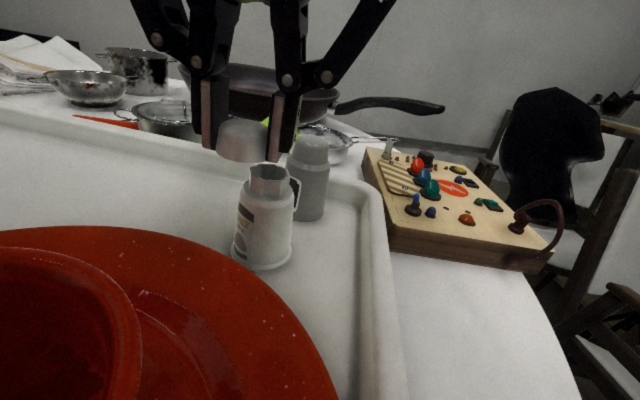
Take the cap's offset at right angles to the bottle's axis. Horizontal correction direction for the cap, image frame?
right
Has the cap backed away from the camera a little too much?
No
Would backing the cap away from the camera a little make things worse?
No
